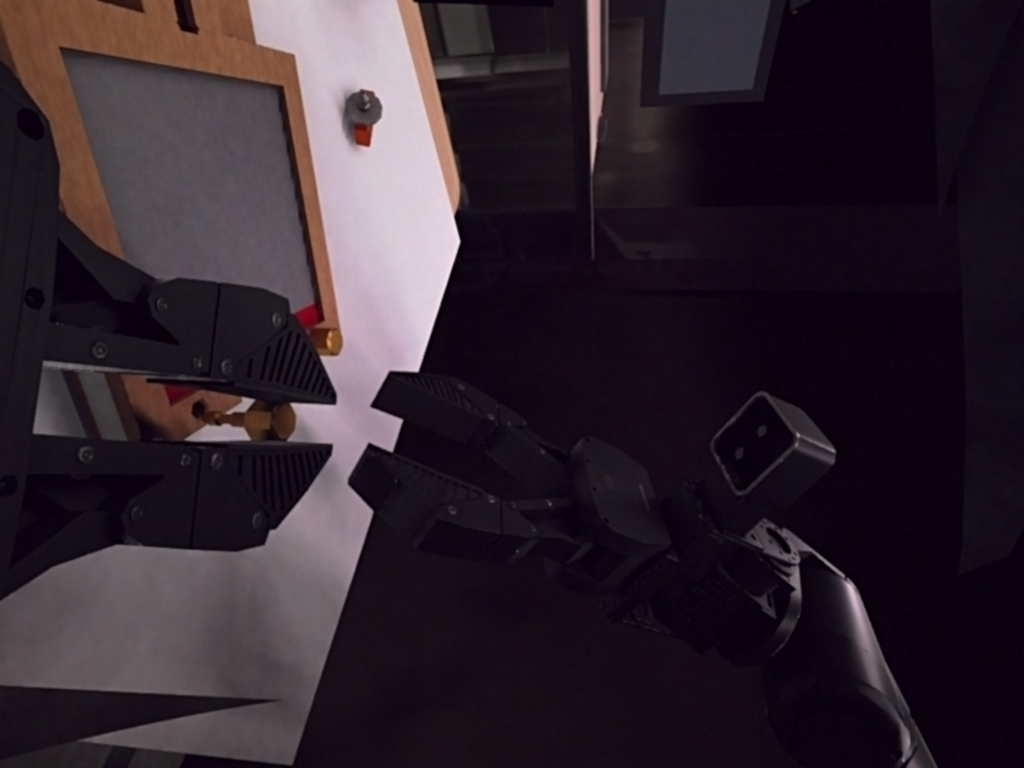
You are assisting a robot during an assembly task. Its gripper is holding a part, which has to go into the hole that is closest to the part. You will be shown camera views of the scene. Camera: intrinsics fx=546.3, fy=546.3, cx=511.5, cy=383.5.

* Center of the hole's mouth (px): (200, 410)
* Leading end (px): (202, 417)
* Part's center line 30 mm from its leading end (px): (270, 421)
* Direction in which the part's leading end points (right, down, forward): [-0.98, -0.03, 0.21]
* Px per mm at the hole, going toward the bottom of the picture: 2.5
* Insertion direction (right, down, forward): [-0.98, -0.05, 0.20]
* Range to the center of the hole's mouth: 25.4 cm
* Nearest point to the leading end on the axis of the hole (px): (214, 411)
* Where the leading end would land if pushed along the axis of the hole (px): (188, 416)

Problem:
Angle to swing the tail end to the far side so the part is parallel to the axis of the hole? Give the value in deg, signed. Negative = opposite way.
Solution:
+0.9

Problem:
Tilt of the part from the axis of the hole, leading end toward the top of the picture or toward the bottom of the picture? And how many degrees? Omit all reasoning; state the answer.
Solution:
Down, 1.0°

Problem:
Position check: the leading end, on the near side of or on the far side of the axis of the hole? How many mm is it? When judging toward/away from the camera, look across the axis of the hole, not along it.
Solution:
Near side, 5.8 mm

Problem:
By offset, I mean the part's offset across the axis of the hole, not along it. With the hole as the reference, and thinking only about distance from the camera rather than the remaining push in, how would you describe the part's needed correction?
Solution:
Further from the camera
